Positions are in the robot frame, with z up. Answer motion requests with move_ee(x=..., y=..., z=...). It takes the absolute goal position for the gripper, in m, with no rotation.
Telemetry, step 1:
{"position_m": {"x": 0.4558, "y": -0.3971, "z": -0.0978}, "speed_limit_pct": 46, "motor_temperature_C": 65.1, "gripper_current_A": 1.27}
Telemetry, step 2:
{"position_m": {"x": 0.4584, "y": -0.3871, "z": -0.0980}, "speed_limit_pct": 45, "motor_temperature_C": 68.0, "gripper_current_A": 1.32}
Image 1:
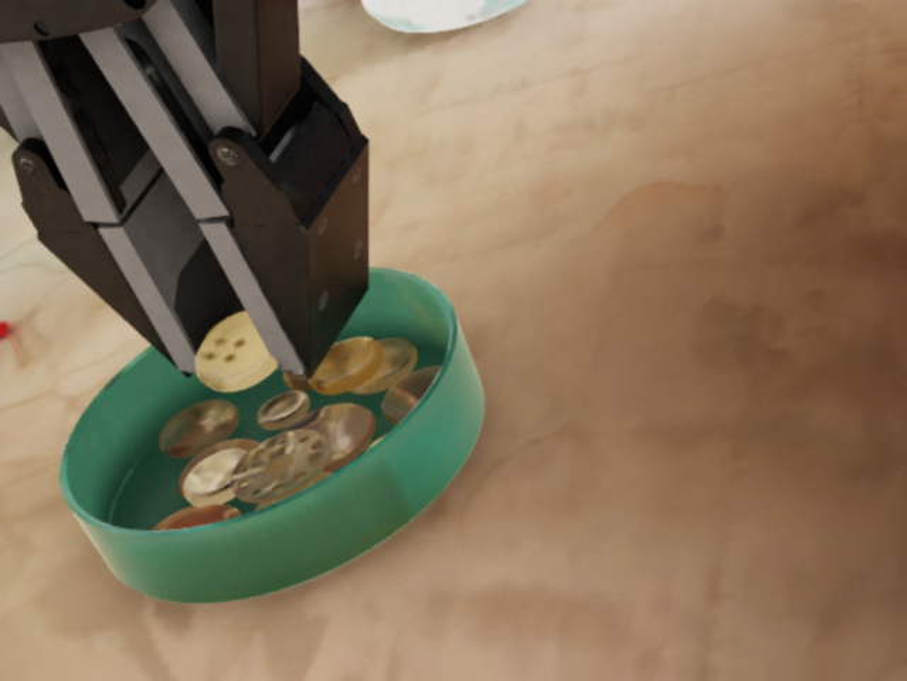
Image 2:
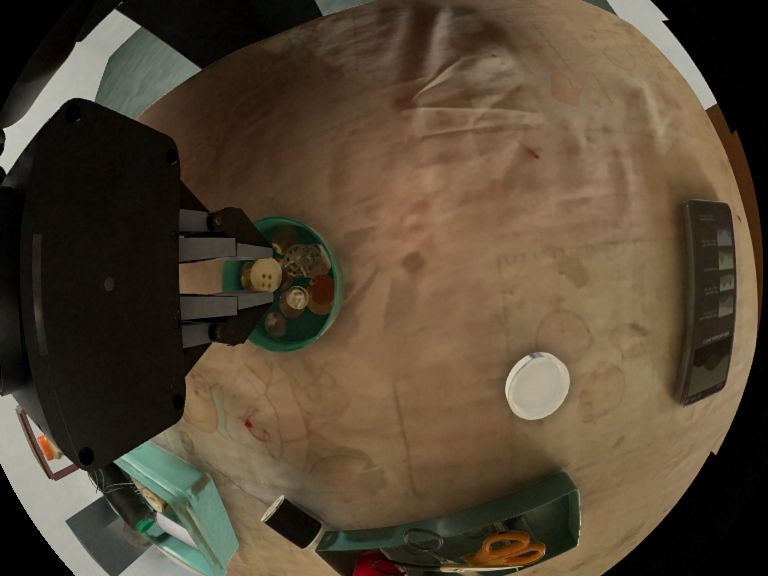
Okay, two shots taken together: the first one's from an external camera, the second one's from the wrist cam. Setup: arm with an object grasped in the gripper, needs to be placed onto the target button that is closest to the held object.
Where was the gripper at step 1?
{"x": 0.4558, "y": -0.3971, "z": -0.0978}
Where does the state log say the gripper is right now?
{"x": 0.4584, "y": -0.3871, "z": -0.0980}
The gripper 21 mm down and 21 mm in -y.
move_ee(x=0.4584, y=-0.4081, z=-0.1190)
